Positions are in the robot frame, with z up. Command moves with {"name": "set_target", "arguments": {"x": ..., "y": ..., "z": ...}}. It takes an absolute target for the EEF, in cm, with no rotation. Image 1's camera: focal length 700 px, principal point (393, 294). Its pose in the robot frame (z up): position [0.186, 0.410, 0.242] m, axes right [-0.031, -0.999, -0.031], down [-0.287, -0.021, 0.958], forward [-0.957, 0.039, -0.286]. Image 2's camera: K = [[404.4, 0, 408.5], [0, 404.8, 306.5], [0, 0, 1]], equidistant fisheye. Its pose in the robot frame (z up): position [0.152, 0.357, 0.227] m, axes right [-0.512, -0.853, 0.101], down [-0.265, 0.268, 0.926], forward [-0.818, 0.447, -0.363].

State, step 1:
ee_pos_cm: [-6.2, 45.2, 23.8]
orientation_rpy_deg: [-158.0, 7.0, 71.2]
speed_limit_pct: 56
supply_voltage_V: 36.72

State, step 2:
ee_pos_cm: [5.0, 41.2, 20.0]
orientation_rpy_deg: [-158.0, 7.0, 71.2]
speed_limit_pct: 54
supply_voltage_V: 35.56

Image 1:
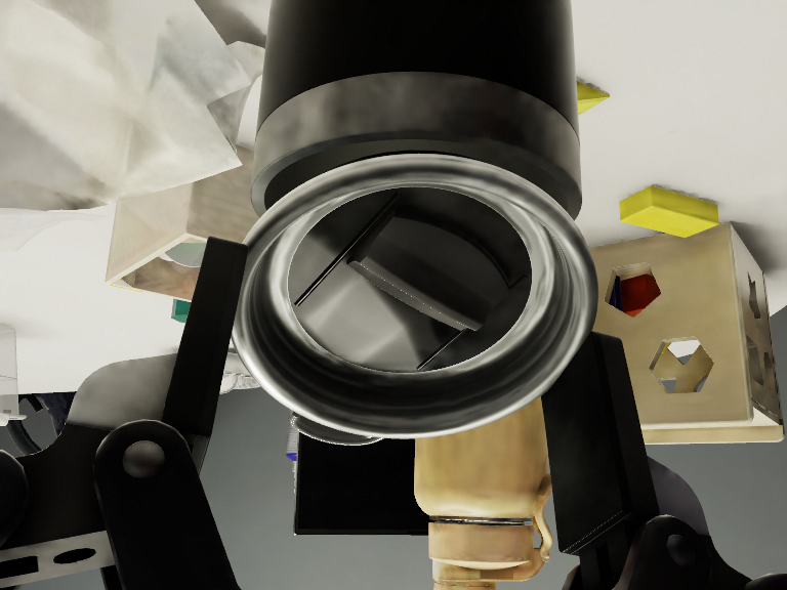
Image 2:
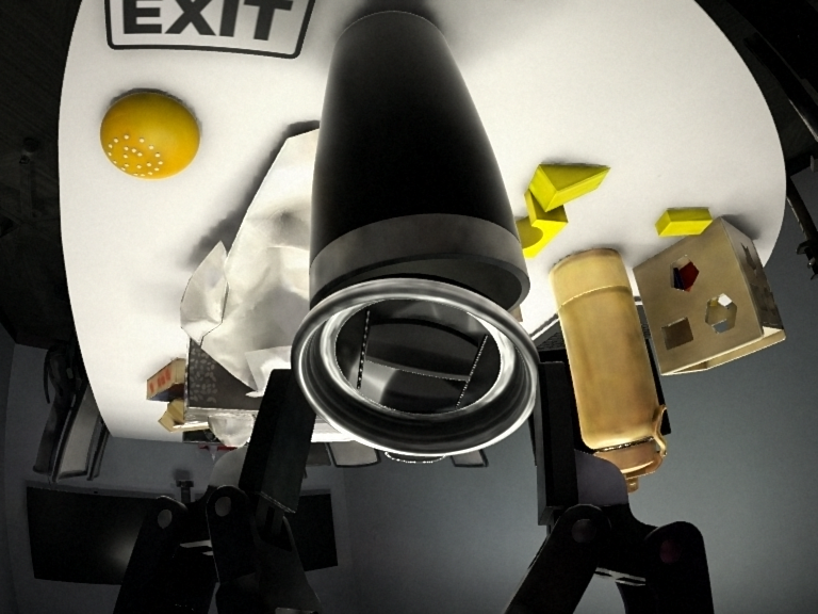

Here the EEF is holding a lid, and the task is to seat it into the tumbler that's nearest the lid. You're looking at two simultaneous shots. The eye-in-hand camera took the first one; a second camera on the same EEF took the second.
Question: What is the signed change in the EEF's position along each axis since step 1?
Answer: [11.2, -4.0, -3.8]

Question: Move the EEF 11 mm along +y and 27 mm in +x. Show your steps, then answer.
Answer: Now at [5.0, 41.2, 20.0]
Move by [2.7, 1.1, 0.0]
x: 5.0 + 2.7 = 7.7
y: 41.2 + 1.1 = 42.3
z: 20.0 + 0.0 = 20.0
Answer: {"name": "set_target", "arguments": {"x": 7.7, "y": 42.3, "z": 20.0}}

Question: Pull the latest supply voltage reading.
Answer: 35.56 V

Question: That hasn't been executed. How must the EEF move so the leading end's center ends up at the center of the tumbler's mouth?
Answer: {"name": "set_target", "arguments": {"x": 4.5, "y": 41.1, "z": 18.2}}
